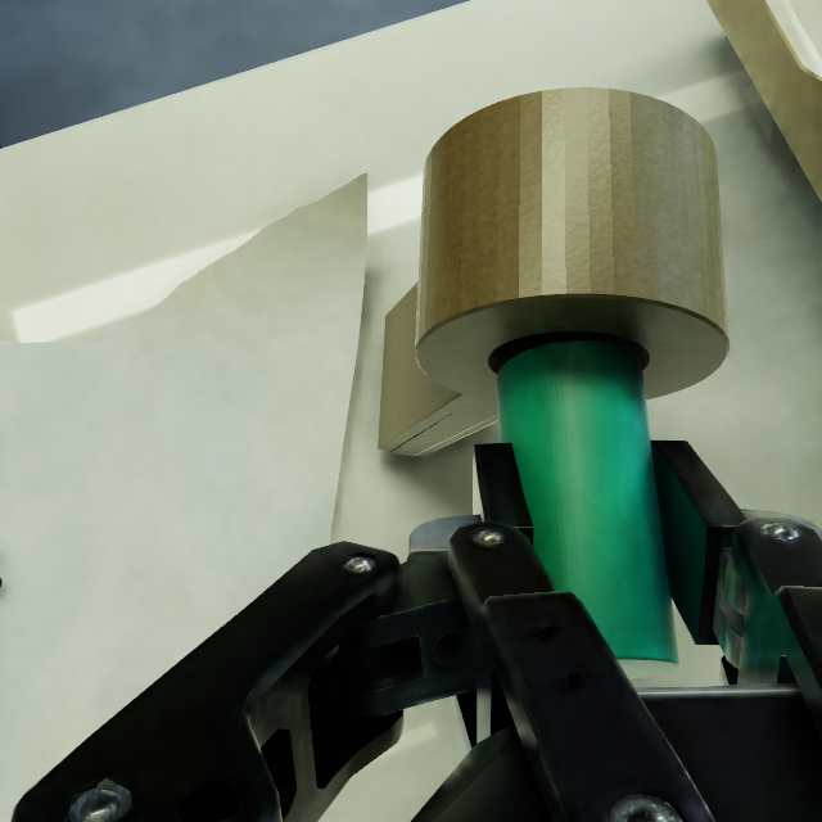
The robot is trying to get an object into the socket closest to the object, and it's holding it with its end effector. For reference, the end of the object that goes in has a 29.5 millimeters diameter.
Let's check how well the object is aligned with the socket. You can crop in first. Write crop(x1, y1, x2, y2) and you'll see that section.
crop(400, 180, 810, 590)
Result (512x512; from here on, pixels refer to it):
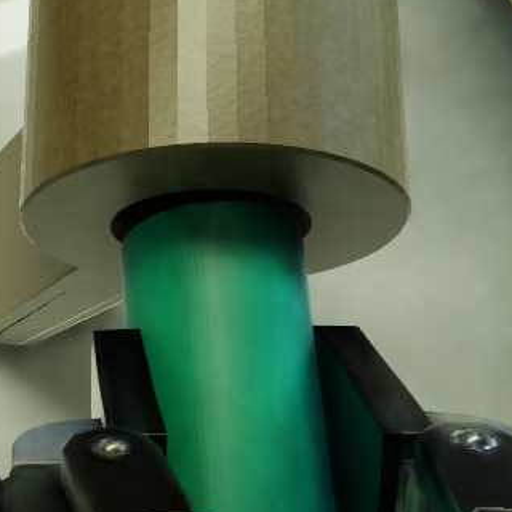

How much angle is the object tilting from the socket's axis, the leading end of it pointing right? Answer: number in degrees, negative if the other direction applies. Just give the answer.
-5

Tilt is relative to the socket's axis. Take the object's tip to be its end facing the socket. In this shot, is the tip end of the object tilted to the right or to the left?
It's tilted to the left.

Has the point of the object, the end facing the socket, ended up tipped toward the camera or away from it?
Away from it

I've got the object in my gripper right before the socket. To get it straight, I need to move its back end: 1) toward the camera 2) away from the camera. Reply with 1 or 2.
2

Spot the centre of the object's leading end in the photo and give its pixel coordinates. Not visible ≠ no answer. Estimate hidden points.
(209, 242)

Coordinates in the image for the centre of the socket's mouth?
(209, 227)

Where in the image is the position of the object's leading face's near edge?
(208, 199)

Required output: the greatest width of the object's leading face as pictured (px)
182 px

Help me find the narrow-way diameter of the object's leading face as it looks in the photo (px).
79 px

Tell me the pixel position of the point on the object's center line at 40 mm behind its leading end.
(233, 484)

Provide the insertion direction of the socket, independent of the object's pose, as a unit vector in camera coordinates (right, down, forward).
[0.04, -0.95, 0.30]

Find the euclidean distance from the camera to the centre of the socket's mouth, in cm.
18.3 cm

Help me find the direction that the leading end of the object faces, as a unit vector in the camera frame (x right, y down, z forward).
[-0.02, -0.91, 0.41]

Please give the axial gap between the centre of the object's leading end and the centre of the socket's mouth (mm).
2.6 mm

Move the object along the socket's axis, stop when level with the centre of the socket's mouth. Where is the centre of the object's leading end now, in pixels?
(209, 227)

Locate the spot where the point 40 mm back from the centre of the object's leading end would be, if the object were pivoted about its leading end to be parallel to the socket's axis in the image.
(212, 490)
